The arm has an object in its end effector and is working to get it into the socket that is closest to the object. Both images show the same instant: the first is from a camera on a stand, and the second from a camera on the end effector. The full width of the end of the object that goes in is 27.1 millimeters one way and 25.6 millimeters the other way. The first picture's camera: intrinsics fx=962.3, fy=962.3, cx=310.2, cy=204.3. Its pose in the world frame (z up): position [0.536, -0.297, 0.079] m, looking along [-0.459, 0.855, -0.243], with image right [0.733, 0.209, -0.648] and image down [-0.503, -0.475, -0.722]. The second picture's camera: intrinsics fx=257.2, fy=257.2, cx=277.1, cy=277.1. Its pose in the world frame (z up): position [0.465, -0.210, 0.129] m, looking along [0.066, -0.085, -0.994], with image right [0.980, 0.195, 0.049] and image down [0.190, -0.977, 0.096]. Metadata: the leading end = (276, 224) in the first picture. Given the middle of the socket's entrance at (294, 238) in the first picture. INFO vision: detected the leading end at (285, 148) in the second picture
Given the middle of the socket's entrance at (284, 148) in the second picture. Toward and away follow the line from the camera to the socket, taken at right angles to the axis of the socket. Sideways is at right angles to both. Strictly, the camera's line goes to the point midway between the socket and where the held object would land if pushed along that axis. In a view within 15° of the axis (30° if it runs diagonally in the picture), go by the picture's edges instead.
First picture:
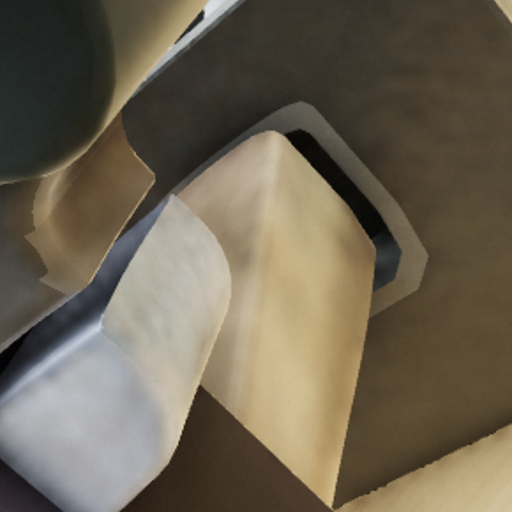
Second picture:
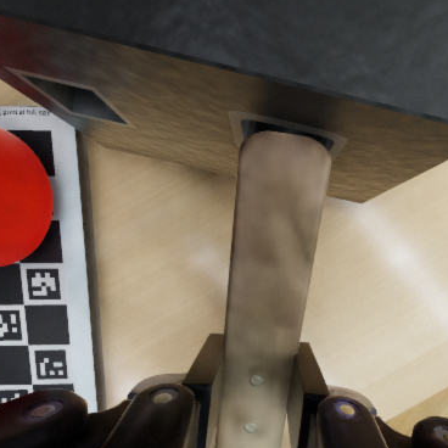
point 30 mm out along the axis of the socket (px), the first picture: (240, 359)
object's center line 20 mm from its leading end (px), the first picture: (248, 294)
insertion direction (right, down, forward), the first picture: [0.21, -0.48, 0.85]
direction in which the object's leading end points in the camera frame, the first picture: [0.15, -0.44, 0.88]
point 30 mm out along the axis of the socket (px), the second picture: (267, 239)
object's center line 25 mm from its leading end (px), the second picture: (275, 229)
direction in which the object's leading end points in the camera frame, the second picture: [0.12, -0.99, -0.10]
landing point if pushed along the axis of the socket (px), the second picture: (286, 144)
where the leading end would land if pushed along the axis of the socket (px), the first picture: (278, 219)
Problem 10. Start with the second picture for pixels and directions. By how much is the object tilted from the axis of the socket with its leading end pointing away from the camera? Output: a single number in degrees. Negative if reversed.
0
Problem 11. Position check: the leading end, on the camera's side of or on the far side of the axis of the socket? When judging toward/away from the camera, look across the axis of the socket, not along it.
camera's side
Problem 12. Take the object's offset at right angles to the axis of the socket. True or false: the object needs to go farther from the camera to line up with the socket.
True
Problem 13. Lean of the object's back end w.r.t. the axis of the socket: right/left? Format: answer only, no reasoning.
right
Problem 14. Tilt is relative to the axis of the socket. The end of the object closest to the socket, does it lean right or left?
It leans left.
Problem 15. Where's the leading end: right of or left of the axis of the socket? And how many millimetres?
0.1 mm right
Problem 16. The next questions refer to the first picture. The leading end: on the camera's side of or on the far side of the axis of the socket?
camera's side
